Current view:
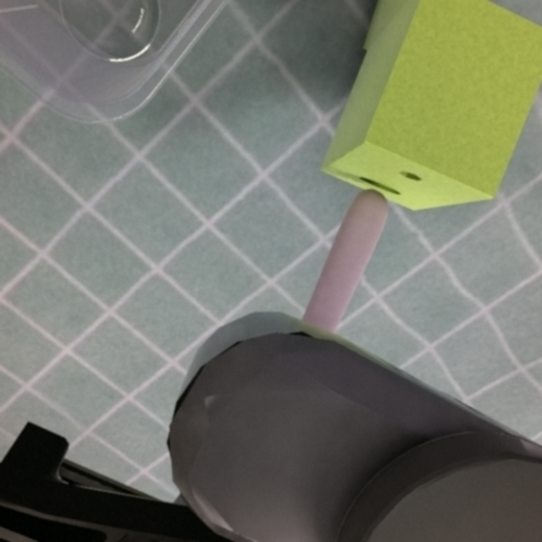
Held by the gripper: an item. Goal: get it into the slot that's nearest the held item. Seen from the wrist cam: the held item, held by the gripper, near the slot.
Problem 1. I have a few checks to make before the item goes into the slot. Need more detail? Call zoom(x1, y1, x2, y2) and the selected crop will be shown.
zoom(260, 150, 450, 340)
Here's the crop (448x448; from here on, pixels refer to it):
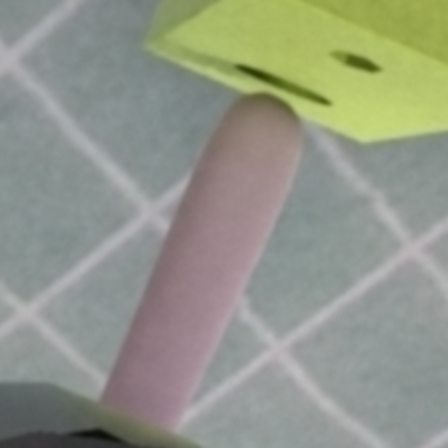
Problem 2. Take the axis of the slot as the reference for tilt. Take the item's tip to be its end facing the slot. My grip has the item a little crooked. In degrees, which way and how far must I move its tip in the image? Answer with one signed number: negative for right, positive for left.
3°
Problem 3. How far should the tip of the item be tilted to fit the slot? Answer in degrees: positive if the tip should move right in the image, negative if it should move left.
-3°
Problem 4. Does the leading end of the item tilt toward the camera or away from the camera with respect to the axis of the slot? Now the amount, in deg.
Away, 13°
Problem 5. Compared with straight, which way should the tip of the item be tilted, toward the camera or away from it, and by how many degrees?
Toward the camera, 13°
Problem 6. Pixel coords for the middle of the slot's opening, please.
(283, 85)
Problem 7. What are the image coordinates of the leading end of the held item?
(277, 97)
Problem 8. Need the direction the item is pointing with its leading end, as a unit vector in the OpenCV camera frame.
[0.43, -0.88, 0.21]
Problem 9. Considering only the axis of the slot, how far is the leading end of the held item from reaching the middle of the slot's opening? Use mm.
2 mm
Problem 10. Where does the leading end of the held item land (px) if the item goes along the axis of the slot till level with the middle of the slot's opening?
(283, 84)
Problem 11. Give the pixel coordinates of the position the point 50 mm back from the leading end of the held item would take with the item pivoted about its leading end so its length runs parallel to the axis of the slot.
(169, 368)
